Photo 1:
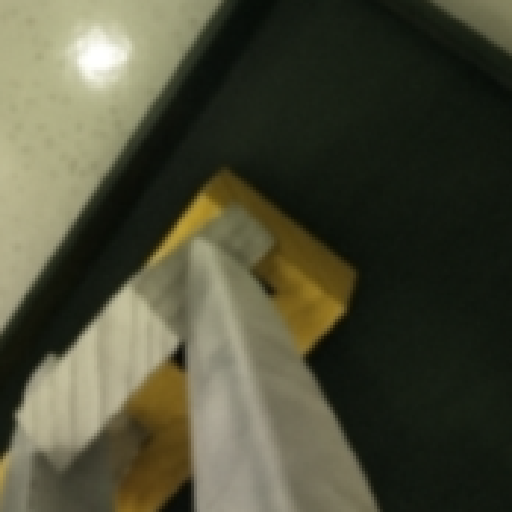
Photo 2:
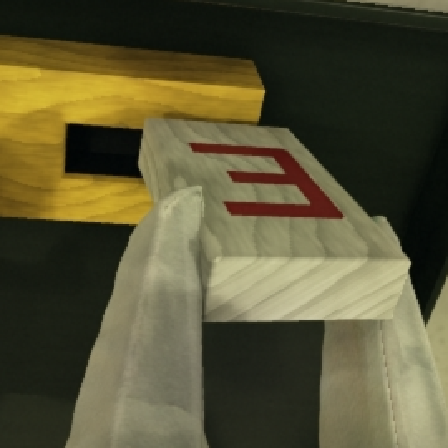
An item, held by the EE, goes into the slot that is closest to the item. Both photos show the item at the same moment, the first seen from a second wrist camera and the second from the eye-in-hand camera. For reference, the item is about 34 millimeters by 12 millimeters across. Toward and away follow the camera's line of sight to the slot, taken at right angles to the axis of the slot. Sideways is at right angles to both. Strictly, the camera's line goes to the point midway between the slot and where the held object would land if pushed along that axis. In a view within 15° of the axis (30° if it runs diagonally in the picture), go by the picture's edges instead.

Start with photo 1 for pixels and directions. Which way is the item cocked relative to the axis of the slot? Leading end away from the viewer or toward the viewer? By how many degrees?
Away, 8°
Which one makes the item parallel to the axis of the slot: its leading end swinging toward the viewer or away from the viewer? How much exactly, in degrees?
Toward, 8°
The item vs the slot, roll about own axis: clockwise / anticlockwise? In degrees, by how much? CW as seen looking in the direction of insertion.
Clockwise, 3°
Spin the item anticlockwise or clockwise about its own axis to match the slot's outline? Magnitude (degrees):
Anticlockwise, 3°
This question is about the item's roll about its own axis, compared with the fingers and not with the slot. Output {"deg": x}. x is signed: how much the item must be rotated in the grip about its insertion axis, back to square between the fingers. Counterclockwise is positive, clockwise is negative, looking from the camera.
{"deg": -12}
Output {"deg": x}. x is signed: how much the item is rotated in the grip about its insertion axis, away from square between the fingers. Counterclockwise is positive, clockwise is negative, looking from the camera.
{"deg": 12}
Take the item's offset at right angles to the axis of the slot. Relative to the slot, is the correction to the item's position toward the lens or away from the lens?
Away from the lens
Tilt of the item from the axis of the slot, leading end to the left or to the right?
Right
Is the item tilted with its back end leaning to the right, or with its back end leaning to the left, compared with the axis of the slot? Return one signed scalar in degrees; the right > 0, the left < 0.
-5
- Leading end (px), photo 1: [210, 270]
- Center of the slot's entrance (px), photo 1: [211, 321]
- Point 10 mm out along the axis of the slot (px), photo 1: [197, 345]
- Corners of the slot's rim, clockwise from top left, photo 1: [227, 251], [278, 293], [196, 387], [151, 346]
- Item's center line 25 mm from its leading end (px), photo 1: [167, 310]
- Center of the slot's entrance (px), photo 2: [142, 156]
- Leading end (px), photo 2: [214, 146]
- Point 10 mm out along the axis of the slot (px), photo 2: [143, 179]
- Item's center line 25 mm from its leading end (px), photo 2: [248, 198]
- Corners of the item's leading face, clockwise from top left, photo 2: [144, 115], [288, 127], [277, 173], [136, 166]
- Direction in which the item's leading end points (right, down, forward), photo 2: [-0.25, -0.43, 0.87]
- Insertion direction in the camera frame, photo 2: [-0.10, -0.52, 0.85]
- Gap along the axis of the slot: 0.0063 m
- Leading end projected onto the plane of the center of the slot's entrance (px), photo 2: [210, 132]
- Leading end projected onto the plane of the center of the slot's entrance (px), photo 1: [218, 257]
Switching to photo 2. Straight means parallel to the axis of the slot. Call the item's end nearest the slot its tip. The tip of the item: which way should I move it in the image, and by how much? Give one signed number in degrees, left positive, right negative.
-9°
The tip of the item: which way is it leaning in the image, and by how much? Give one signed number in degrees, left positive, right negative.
9°
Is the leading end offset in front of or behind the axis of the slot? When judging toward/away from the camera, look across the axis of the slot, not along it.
In front
